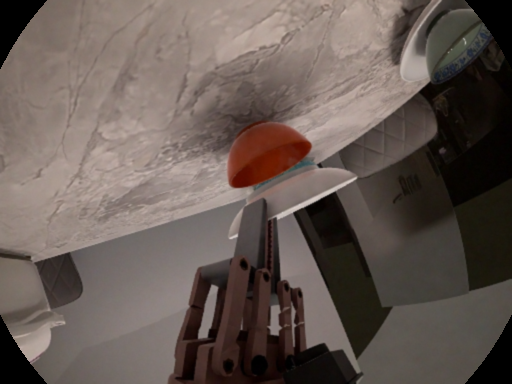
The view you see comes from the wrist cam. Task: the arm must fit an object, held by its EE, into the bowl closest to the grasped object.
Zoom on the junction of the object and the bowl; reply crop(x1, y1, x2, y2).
crop(160, 100, 350, 290)
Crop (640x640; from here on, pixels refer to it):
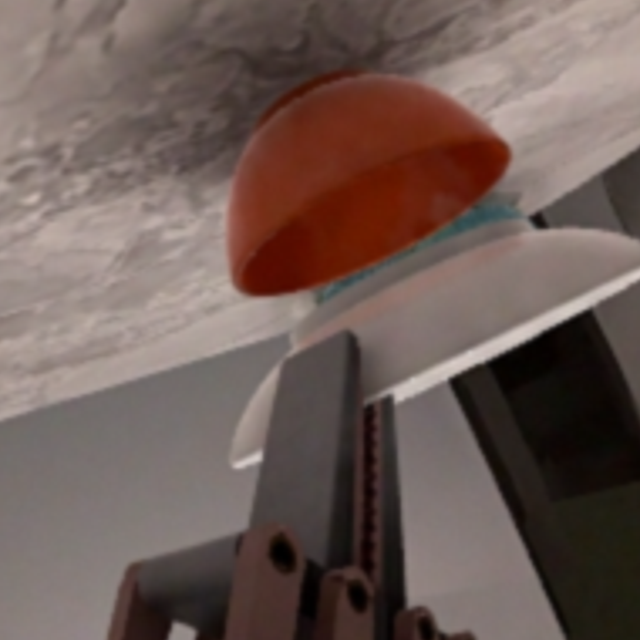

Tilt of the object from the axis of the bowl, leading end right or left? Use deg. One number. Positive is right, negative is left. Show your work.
Leading end at (411, 284)
30 mm back along its center line: (450, 366)
If it were straight, that would be at (451, 365)
The difference has a component of 0.6 px left
At about 3.06 px/mm, that's 0.6 / 3.06 = 0.2 mm
Its tail end leans asin(0.2 / 30) = 0° that way
=> 0
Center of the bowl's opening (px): (376, 226)
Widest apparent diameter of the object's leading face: 265 px
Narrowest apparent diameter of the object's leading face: 46 px
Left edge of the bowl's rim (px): (248, 292)
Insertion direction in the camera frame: [-0.41, -0.89, 0.19]
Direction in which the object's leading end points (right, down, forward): [-0.41, -0.89, 0.19]
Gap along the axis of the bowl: 28.7 mm
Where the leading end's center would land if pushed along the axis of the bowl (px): (373, 209)
